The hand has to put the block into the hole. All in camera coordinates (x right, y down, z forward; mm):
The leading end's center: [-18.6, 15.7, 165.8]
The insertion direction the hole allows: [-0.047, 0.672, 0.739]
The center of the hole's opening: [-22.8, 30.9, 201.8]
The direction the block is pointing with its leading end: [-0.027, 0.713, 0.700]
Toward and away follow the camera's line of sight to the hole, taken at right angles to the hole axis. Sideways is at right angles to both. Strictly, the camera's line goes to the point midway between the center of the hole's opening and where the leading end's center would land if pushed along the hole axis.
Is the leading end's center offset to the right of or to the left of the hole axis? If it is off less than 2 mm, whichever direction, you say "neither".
neither
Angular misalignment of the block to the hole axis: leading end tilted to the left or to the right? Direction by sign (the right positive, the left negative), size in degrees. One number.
1
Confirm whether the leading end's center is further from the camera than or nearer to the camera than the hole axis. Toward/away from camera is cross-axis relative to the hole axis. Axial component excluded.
Nearer
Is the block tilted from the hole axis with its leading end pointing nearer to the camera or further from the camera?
Nearer
